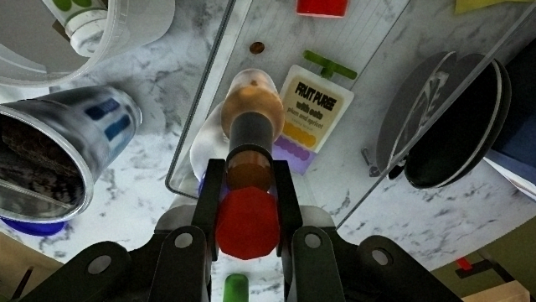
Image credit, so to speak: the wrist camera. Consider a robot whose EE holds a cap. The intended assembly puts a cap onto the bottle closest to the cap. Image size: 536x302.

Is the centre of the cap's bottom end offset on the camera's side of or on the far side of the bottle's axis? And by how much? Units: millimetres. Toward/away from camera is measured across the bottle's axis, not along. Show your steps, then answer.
Leading end at (249, 211), bottle at (249, 182)
Gap along the axis ≈ 12.9 mm
Pushed straight on, it lands at (249, 190)
Its miss has a component of 8.5 px away from the camera
Scale that way ≈ 1.76 px/mm
Offset = 8.5 / 1.76 = 4.8 mm
Answer: 4.8 mm to the far side
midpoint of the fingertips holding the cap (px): (248, 175)
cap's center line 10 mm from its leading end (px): (248, 229)
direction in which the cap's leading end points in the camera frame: [-0.07, -0.43, 0.90]
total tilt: 4°
